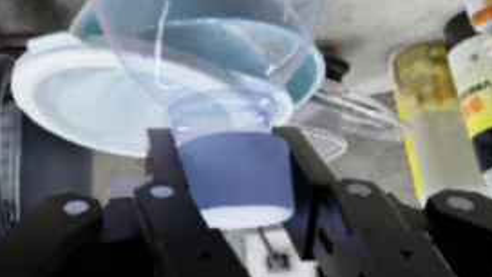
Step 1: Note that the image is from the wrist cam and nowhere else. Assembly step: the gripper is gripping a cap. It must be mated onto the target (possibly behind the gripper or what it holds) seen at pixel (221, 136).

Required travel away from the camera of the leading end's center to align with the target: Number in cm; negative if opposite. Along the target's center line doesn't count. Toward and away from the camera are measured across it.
-0.20
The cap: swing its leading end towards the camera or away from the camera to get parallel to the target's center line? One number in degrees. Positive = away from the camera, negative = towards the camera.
+1
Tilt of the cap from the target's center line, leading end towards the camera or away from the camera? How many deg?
Towards, 1°
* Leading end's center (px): (229, 150)
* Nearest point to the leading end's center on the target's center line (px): (222, 148)
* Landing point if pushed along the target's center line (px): (228, 137)
